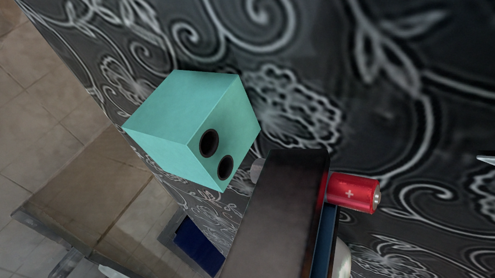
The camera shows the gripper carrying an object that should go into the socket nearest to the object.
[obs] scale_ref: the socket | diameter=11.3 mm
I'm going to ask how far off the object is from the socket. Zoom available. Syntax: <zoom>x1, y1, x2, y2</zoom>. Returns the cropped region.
<zoom>130, 20, 380, 270</zoom>
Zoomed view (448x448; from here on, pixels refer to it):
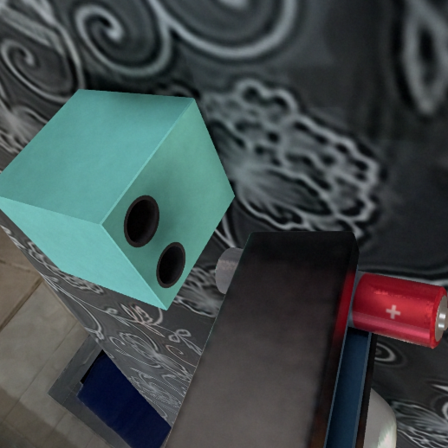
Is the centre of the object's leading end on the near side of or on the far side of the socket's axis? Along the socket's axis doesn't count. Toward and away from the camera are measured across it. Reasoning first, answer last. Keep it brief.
Leading end at (227, 270), socket at (142, 221)
Gap along the axis ≈ 28.0 mm
Pushed straight in, it lands at (131, 241)
Its miss has a component of 4.8 px to the near side
Scale that way ≈ 2.55 px/mm
Offset = 4.8 / 2.55 = 1.9 mm
So: Near side
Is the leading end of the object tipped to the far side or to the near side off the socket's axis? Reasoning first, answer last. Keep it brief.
If it were straight, the object would be seen about 62° from end-on
It's seen about 56° from end-on
Its rear end leans 62 - 56 = 6° to the near side, so its leading end points to the far side
So: Far side
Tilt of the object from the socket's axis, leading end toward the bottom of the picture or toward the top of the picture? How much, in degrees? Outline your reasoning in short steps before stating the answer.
Leading end at (227, 270)
30 mm back along its center line: (361, 300)
If it were straight, that would be at (364, 310)
The difference has a component of 9.4 px toward the top of the picture
At about 5.48 px/mm, that's 9.4 / 5.48 = 1.7 mm
Its rear end leans asin(1.7 / 30) = 3° that way, so its leading end points toward the bottom of the picture
So: 3° down
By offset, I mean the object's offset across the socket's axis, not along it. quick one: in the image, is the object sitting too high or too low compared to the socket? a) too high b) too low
b
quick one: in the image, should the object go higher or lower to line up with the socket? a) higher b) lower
a
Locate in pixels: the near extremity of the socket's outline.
(128, 217)
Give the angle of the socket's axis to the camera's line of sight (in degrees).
51
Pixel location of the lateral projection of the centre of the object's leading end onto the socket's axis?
(237, 246)
